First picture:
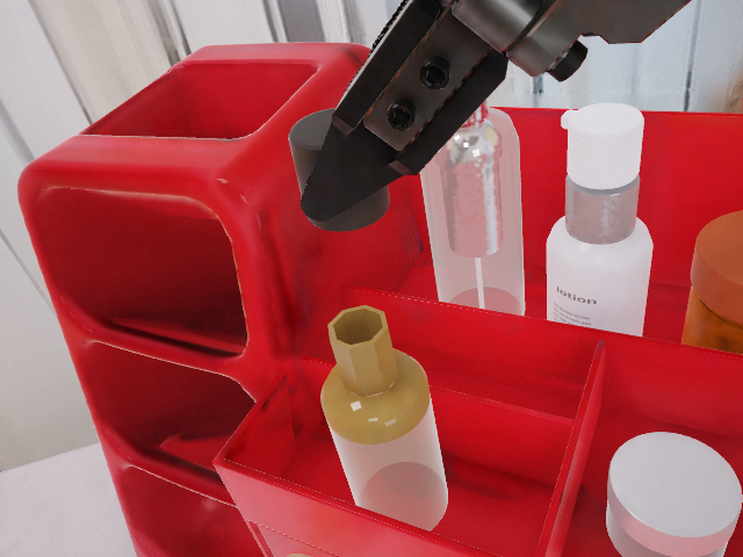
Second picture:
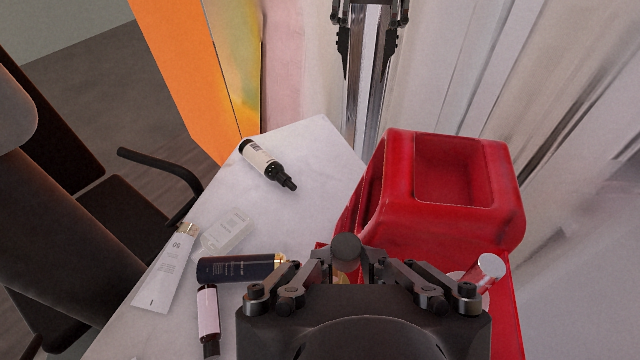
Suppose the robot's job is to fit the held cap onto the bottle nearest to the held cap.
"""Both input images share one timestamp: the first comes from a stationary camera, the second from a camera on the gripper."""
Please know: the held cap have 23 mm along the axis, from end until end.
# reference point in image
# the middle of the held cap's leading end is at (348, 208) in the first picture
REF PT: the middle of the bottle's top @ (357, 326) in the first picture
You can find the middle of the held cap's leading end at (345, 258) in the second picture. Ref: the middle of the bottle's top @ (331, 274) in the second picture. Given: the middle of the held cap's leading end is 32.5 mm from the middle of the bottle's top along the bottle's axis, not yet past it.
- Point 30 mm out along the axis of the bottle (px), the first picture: (334, 238)
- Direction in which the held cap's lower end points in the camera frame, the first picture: [0.12, 0.76, 0.64]
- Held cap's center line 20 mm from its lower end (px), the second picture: (346, 247)
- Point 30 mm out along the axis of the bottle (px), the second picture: (331, 258)
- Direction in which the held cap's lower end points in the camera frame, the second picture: [0.04, 0.58, 0.81]
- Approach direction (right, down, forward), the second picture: [0.02, 0.63, 0.77]
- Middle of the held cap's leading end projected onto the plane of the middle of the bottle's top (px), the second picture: (343, 275)
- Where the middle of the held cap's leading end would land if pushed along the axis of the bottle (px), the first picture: (370, 302)
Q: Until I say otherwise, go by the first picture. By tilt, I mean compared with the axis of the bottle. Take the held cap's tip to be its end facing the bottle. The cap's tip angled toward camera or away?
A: away
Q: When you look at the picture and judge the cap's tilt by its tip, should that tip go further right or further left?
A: The tip should go further right.
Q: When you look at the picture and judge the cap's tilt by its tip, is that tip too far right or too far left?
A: The tip is too far left.
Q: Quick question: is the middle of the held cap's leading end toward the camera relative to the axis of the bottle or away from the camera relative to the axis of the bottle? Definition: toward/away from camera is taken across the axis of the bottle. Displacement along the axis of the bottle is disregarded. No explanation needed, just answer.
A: Away
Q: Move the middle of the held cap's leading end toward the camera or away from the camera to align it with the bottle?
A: Toward
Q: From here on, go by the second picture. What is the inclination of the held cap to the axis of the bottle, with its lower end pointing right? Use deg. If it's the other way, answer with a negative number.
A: 0
